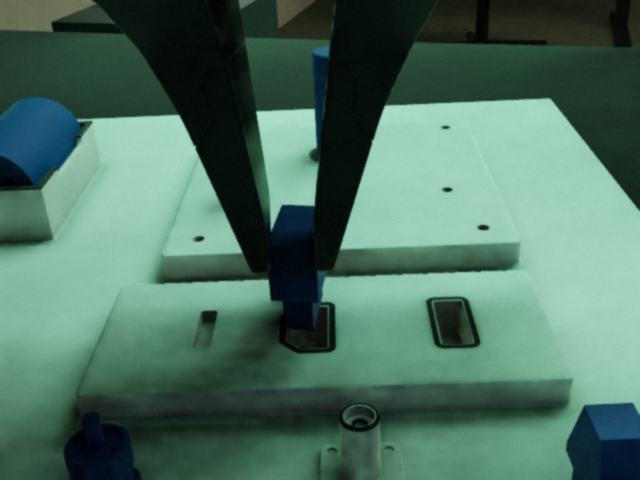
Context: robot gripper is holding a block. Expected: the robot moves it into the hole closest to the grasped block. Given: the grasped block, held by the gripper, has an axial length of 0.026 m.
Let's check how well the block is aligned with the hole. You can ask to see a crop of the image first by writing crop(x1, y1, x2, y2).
crop(190, 200, 390, 400)
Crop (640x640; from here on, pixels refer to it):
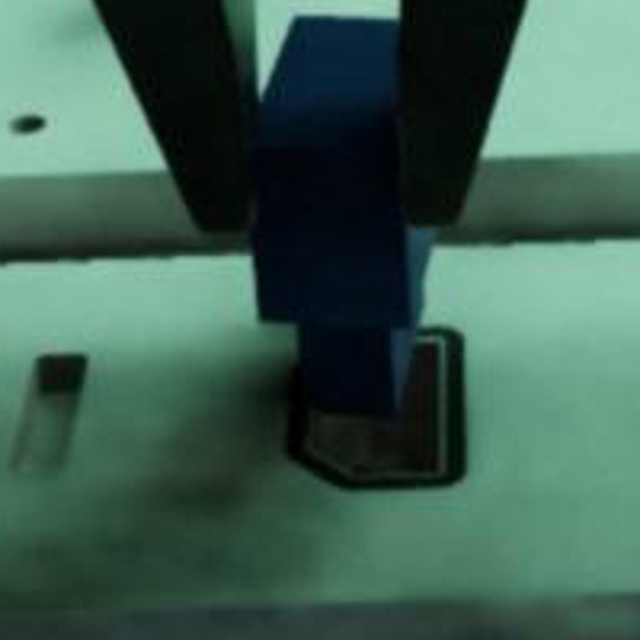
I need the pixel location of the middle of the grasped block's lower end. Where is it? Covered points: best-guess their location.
(363, 356)
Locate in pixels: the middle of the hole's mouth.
(376, 405)
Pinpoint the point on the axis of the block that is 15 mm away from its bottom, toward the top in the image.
(353, 202)
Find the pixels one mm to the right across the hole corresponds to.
12.4
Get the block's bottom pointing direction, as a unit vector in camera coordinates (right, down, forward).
[0.04, 0.87, 0.50]
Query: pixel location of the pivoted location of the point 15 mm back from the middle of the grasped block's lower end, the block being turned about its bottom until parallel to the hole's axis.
(352, 199)
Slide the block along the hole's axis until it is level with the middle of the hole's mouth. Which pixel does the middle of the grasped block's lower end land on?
(363, 364)
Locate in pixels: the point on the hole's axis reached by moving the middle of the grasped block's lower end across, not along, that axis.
(376, 397)
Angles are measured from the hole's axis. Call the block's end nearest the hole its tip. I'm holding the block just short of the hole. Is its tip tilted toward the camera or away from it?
Away from the camera.
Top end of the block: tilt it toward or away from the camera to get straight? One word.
away
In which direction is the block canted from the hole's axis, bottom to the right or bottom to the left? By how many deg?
0°
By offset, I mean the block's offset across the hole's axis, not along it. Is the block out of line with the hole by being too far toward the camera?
No
